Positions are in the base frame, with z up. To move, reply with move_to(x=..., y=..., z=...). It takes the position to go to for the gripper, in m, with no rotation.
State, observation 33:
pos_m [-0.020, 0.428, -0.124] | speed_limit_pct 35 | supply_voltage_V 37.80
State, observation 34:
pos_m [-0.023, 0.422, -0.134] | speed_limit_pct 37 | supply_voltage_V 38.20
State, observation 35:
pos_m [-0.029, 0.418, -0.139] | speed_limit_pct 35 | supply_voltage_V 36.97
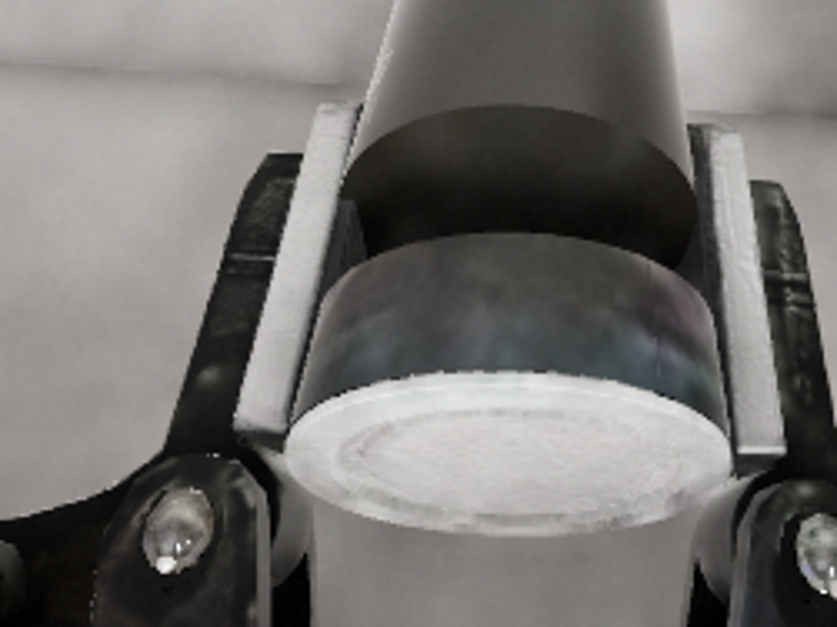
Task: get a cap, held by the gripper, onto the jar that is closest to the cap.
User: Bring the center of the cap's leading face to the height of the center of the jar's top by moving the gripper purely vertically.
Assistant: move_to(x=-0.029, y=0.418, z=-0.150)
